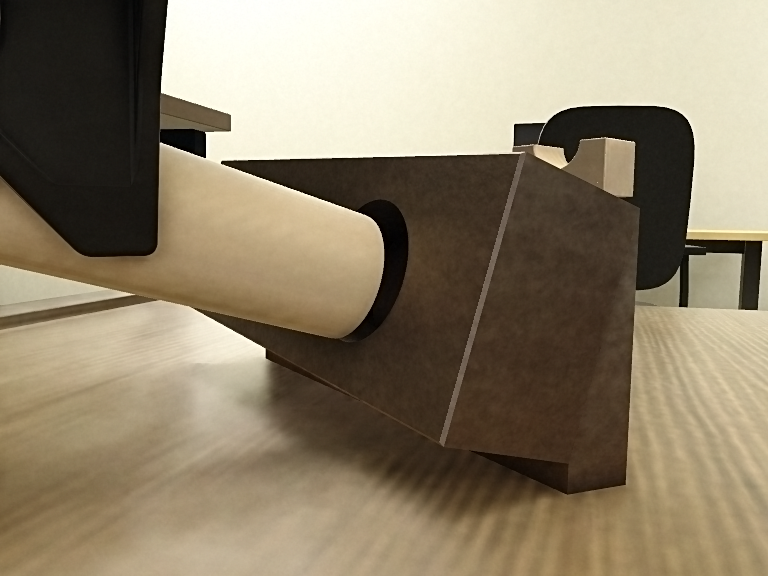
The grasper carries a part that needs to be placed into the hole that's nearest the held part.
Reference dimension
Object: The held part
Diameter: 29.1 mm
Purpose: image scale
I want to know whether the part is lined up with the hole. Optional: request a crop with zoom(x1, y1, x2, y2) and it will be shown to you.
zoom(110, 90, 440, 420)
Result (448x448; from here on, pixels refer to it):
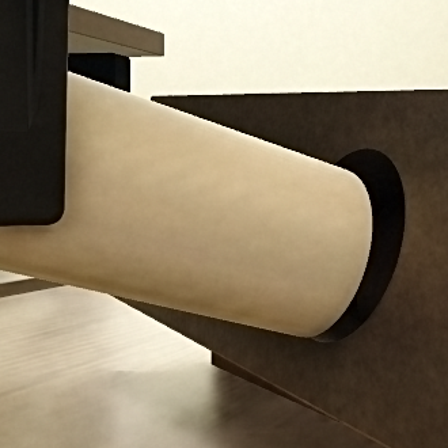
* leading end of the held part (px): (320, 252)
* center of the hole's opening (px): (342, 244)
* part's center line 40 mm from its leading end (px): (92, 187)
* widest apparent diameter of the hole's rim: 199 px
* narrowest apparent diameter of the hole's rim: 105 px
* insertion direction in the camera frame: [0.80, 0.23, 0.56]
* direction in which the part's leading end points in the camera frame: [0.79, 0.23, 0.56]
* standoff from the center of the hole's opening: 0.9 mm
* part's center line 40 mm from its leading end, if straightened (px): (91, 186)
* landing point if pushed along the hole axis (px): (325, 253)
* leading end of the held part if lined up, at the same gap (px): (338, 243)

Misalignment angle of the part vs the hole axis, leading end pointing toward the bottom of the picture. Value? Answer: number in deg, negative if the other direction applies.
0

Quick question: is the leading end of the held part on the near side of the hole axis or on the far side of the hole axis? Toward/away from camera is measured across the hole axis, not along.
far side

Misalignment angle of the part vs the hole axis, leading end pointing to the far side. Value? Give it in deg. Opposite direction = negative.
0
